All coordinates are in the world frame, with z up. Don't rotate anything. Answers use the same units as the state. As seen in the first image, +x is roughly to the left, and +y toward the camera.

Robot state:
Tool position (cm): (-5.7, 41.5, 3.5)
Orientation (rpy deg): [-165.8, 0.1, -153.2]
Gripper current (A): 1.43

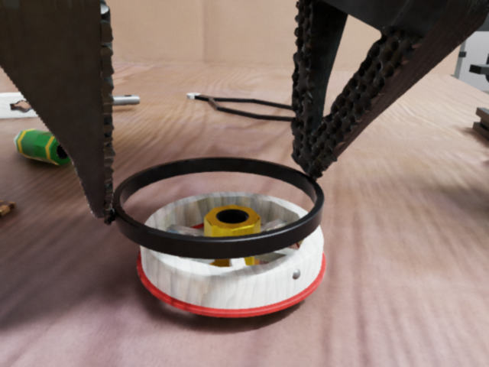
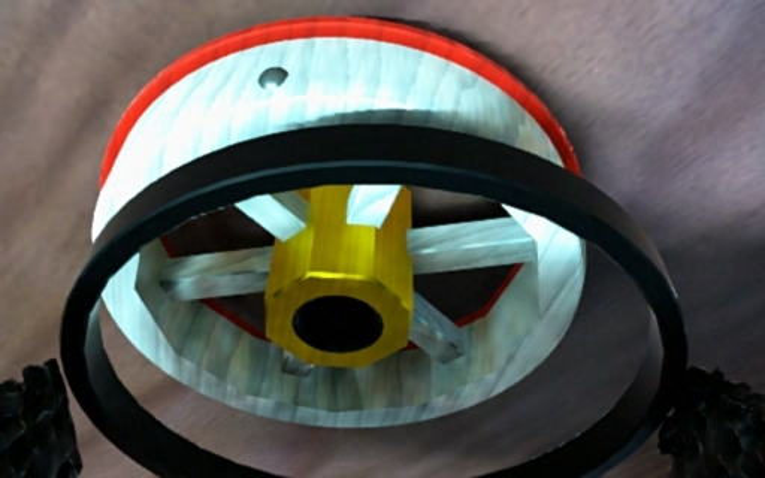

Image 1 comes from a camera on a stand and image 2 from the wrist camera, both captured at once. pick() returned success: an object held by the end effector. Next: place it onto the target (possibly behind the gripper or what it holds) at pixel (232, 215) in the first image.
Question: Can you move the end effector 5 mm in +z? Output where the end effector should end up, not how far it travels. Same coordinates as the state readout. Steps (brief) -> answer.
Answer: Now at (-5.7, 41.5, 3.5)
Move by (0.0, 0.0, 0.5)
x: -5.7 + 0.0 = -5.7
y: 41.5 + 0.0 = 41.5
z: 3.5 + 0.5 = 4.0
Final answer: (-5.7, 41.5, 4.0)
